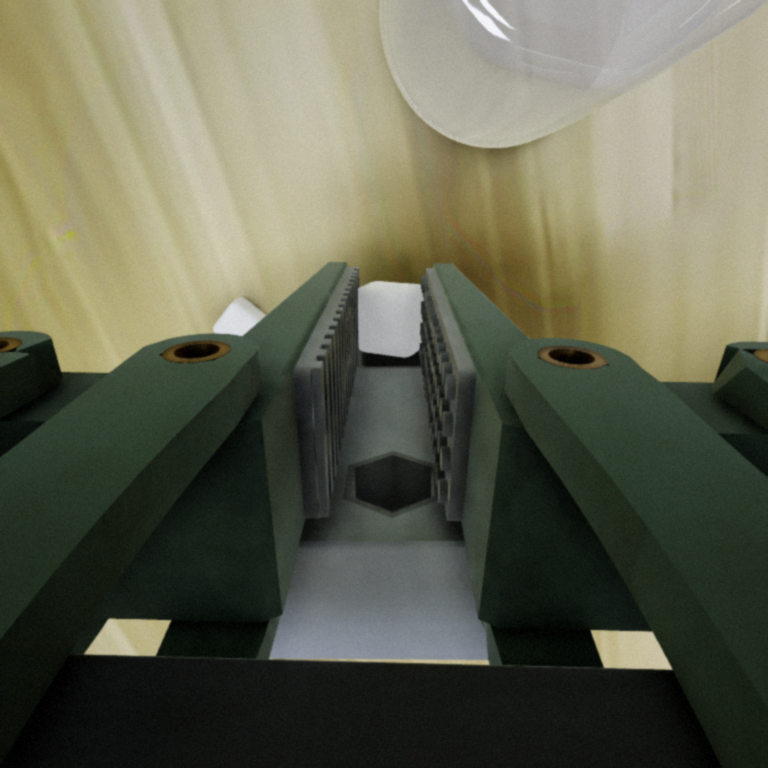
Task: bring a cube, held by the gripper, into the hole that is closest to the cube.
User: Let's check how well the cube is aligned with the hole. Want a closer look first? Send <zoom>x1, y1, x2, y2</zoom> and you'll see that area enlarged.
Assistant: <zoom>310, 260, 470, 420</zoom>
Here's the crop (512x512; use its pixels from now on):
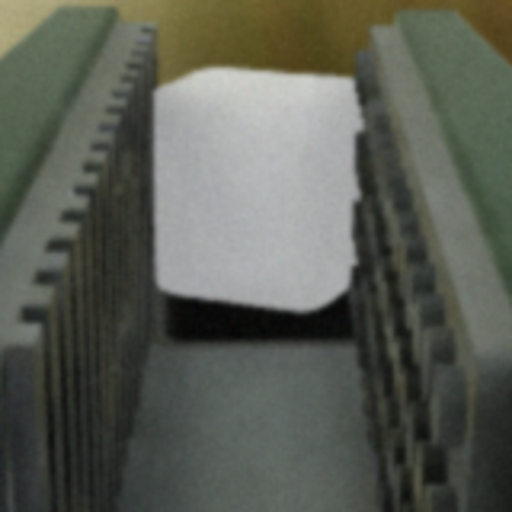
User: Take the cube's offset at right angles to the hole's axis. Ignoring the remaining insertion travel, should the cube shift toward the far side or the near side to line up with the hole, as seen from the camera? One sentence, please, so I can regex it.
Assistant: It should shift toward the far side.
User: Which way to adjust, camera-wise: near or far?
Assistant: Far.
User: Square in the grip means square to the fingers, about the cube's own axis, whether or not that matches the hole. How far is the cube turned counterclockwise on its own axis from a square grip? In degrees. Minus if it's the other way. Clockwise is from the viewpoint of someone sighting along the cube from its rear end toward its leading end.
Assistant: -24
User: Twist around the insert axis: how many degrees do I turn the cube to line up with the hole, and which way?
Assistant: 24°, counterclockwise
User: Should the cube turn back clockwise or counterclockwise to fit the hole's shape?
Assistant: counterclockwise
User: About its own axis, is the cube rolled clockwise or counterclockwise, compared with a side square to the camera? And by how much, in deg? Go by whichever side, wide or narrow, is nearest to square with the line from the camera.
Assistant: Clockwise, 25°
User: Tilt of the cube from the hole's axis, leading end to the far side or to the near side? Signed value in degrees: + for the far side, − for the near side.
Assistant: 0
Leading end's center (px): (261, 285)
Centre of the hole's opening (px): (270, 305)
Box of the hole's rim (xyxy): [155, 272, 384, 341]
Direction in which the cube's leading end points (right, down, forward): [0.04, 0.91, 0.42]
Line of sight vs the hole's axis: 68°
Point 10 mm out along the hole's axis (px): (268, 188)
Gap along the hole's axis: 3.0 mm
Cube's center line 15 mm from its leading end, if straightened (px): (258, 99)
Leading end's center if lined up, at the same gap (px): (269, 270)
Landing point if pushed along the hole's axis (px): (262, 320)
